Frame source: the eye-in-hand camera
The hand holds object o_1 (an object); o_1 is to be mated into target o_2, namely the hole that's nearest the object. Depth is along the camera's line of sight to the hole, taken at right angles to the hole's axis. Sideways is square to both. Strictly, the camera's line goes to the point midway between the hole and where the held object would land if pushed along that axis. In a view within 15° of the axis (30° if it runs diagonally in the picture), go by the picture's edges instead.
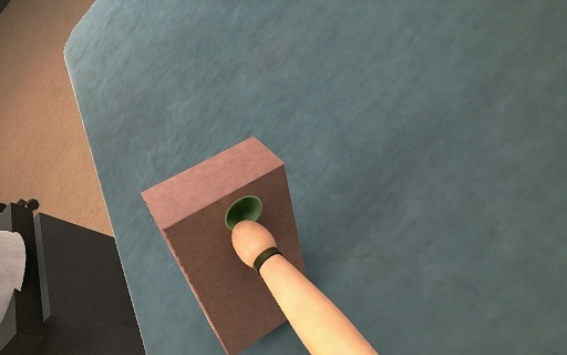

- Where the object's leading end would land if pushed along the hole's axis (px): (237, 224)
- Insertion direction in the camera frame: [-0.54, -0.49, 0.68]
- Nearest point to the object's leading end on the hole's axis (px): (244, 214)
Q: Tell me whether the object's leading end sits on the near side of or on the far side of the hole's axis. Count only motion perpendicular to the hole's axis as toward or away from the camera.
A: Far side
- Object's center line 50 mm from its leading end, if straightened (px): (318, 322)
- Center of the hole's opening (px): (243, 213)
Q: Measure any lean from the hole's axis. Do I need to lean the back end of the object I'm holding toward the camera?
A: Yes.
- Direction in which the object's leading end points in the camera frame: [-0.60, -0.59, 0.54]
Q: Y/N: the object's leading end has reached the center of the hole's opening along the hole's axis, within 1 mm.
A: Yes
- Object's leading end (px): (238, 225)
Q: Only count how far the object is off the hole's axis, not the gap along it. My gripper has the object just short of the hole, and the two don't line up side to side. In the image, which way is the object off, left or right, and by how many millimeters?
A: Left, 4 mm
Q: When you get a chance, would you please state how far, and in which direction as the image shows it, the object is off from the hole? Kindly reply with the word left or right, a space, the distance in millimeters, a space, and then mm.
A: left 4 mm
